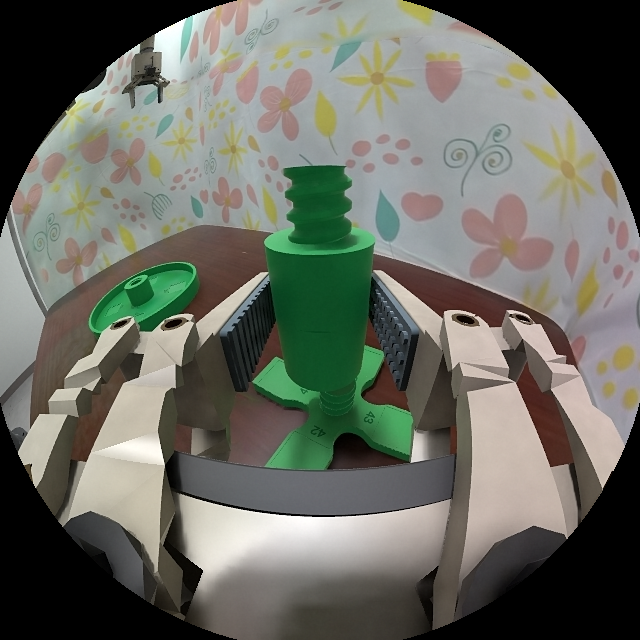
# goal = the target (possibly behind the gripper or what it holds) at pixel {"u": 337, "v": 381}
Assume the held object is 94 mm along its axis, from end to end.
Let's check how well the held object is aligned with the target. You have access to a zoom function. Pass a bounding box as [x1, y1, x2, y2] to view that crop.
[150, 220, 410, 480]
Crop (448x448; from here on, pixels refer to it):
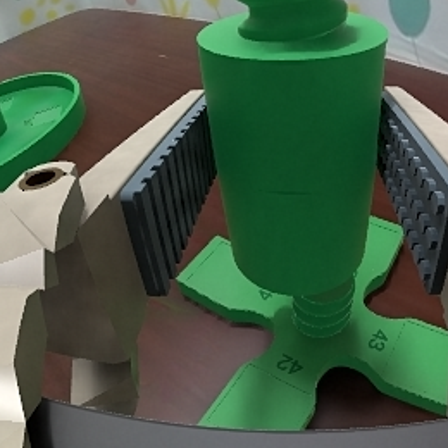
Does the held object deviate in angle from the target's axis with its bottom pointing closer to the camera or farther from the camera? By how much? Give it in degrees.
1° closer
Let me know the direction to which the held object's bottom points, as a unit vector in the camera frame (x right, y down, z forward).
[0.03, 0.80, 0.60]
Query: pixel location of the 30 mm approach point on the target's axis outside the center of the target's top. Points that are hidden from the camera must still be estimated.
x=327, y=220
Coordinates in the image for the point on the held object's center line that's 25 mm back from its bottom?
x=296, y=179
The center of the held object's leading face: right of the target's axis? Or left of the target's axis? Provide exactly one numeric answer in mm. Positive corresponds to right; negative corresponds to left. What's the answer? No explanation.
-8.8
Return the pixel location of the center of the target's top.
x=323, y=278
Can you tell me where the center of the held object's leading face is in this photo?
x=298, y=241
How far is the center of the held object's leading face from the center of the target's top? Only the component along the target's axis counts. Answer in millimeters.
22.9 mm
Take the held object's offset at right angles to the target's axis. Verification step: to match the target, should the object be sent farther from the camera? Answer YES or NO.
YES
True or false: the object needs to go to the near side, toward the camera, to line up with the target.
False
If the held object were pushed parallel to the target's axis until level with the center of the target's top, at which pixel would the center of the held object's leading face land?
x=298, y=284
